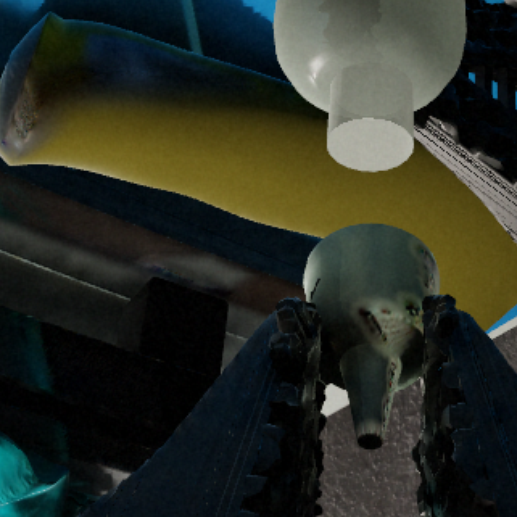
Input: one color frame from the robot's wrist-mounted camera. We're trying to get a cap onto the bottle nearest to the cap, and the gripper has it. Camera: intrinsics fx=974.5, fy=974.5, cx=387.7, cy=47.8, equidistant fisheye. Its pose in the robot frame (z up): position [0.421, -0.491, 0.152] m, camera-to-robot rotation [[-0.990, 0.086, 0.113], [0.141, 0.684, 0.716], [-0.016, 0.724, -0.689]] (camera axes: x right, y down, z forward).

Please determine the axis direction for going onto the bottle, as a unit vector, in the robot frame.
[0.00, 0.00, -1.00]

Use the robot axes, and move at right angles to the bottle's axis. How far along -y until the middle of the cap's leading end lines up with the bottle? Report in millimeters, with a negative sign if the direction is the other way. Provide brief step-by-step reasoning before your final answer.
Move right ≈ -0.7 mm, along [-0.99, 0.17, 0.00]
Move to the far side ≈ 2.5 mm, along [0.17, 0.99, 0.00]
y: -0.7 × 0.17 + 2.5 × 0.99 = 2.4 mm
=> -2.4

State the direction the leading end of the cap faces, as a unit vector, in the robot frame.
[0.06, 0.33, -0.94]

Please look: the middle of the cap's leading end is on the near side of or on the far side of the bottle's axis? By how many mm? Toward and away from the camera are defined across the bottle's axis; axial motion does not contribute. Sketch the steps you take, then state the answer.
Leading end at [372, 276], bottle at [370, 145]
Gap along the axis ≈ 20.1 mm
Pushed straight on, it lands at [376, 133]
Its miss has a component of 12.6 px to the near side
Scale that way ≈ 5.02 px/mm
Offset = 12.6 / 5.02 = 2.5 mm
=> Near side, 2.5 mm

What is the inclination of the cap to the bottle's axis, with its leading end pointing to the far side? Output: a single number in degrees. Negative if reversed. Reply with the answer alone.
20

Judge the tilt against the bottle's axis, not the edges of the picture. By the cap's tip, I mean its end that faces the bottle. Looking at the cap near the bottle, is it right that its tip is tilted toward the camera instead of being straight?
No
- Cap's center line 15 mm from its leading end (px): [370, 373]
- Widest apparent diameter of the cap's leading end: 135 px
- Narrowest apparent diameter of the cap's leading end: 103 px
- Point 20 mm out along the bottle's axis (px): [365, 286]
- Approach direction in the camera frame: [0.02, -0.72, 0.69]
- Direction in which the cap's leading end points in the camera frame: [0.00, -0.45, 0.89]
